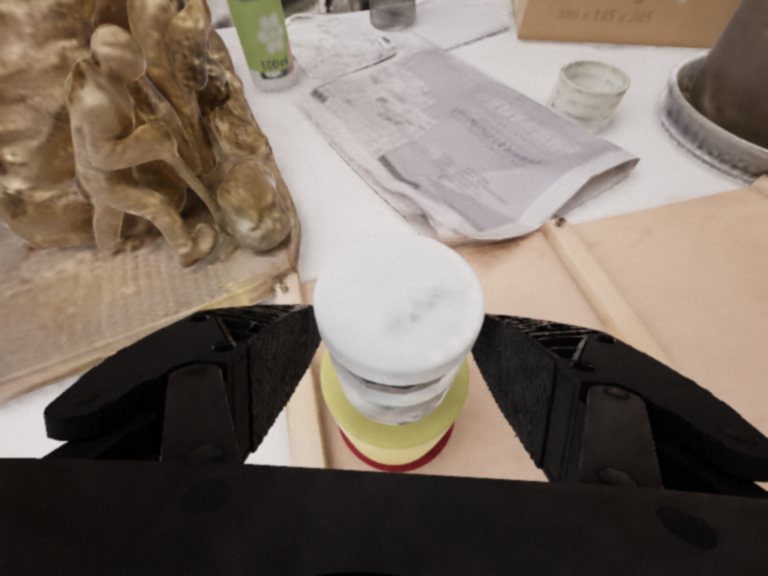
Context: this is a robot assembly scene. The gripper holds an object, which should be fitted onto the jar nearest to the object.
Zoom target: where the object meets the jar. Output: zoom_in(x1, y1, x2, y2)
zoom_in(240, 190, 490, 440)
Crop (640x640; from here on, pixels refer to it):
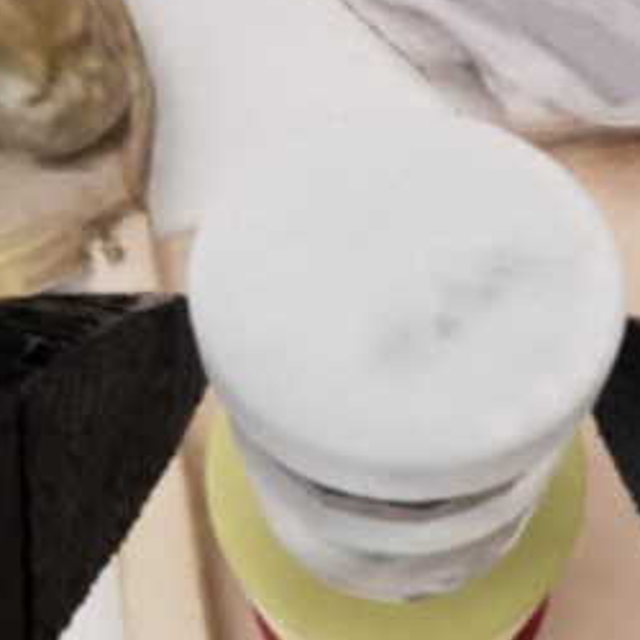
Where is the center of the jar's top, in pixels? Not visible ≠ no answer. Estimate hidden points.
[403, 336]
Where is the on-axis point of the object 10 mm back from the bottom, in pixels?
[407, 260]
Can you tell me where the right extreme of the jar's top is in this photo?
[577, 348]
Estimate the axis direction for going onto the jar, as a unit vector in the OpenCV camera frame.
[0.01, 0.53, 0.85]
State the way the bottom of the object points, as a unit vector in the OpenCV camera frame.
[-0.02, 0.61, 0.79]
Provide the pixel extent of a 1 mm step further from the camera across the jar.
5.9
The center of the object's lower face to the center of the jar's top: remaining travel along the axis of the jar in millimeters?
9.7 mm
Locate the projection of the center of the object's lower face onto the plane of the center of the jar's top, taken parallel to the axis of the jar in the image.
[402, 331]
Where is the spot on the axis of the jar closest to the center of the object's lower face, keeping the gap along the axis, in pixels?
[404, 306]
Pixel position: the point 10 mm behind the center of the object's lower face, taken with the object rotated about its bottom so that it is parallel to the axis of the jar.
[406, 265]
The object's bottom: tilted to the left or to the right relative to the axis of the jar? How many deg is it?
left, 1°
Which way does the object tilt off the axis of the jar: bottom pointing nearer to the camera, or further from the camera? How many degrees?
nearer, 6°
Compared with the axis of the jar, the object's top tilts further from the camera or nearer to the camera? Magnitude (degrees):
further, 6°
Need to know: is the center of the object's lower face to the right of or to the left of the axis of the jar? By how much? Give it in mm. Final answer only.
left, 0.2 mm
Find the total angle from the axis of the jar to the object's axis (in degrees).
6°
